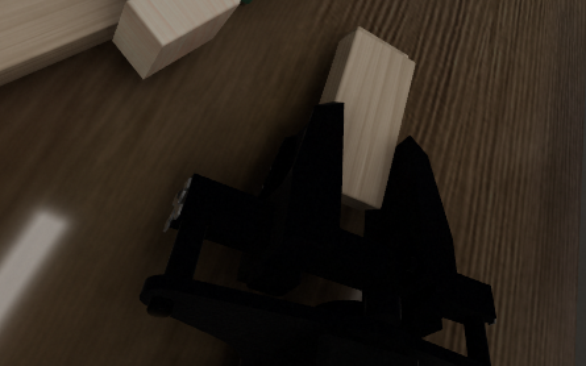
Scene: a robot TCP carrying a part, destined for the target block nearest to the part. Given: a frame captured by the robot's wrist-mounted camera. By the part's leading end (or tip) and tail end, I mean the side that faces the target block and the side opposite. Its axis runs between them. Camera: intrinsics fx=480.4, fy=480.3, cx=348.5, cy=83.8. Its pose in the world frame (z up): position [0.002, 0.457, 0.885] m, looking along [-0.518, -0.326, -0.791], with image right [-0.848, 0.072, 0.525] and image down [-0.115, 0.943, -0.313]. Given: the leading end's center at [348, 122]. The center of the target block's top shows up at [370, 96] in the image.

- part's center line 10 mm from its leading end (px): [363, 117]
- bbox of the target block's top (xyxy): [322, 23, 410, 177]
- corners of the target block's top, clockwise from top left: [359, 23], [410, 54], [384, 177], [322, 148]
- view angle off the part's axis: 33°
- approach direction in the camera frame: [-0.53, 0.31, 0.79]
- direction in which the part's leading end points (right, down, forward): [-0.51, 0.25, 0.82]
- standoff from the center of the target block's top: 4.6 mm
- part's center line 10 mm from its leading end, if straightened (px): [363, 115]
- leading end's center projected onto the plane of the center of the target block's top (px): [342, 125]
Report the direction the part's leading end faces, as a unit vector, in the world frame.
[-0.02, -0.07, -1.00]
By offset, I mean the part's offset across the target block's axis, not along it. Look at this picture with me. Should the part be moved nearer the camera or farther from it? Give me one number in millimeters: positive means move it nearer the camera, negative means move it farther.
-18.6 mm
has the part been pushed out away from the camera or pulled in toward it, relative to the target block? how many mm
pulled in toward the camera, 18.6 mm
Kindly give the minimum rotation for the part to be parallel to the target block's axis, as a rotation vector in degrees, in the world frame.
[4, -1, 0]
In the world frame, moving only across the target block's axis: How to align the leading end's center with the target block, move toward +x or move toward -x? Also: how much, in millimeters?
-x, 14.3 mm
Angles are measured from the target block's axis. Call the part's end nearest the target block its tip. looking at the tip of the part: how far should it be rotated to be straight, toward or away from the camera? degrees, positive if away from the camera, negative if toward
-3°
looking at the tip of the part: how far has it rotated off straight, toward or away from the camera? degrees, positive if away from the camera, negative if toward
+3°
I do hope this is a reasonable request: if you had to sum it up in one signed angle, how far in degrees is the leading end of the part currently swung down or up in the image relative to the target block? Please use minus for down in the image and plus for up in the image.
+3°
